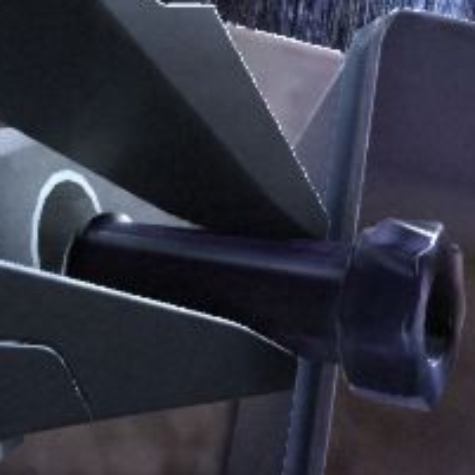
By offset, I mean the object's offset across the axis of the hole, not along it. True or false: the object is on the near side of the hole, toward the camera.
False

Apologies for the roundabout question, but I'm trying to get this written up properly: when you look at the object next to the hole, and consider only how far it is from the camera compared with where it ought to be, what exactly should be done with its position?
Move it closer to the camera

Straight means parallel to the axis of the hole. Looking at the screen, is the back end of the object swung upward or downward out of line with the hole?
downward

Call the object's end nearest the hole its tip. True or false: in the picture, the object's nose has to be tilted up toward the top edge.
False

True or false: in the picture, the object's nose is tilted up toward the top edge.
True

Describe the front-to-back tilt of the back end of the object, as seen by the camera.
Leaning toward the camera

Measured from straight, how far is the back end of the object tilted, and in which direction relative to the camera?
12°, toward the camera

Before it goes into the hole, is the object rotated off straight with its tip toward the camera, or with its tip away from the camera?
It's rotated with its tip away from the camera.

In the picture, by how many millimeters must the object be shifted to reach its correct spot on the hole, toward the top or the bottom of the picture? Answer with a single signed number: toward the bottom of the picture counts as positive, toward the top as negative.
-3 mm

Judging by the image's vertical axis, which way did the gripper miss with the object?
Down
